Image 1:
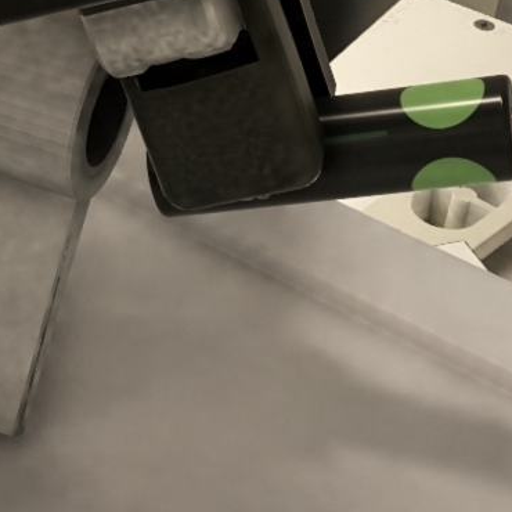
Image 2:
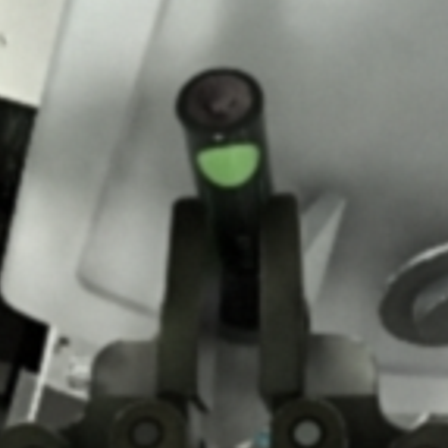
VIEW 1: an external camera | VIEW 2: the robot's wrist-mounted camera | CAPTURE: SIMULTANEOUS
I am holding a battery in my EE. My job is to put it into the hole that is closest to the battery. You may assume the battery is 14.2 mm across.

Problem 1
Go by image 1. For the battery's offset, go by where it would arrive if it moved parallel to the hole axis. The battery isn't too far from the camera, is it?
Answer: Yes, it is.

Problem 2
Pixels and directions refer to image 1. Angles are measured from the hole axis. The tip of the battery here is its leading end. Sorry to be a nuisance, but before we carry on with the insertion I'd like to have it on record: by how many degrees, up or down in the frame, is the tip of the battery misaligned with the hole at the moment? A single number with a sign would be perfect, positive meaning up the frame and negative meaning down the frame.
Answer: -23°

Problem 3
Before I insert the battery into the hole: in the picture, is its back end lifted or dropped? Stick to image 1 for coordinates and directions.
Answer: Lifted

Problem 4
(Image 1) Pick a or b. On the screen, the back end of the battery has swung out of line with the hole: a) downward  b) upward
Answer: b

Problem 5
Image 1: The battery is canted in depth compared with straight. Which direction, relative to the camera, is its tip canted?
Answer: Away from the camera

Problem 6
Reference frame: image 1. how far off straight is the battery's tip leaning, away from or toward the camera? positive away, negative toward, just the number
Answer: +2°

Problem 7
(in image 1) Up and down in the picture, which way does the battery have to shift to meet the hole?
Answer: Up

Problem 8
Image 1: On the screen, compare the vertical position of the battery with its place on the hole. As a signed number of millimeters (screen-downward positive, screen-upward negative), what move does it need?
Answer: -5 mm

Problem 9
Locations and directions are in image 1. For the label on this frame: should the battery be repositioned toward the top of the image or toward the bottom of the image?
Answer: Top
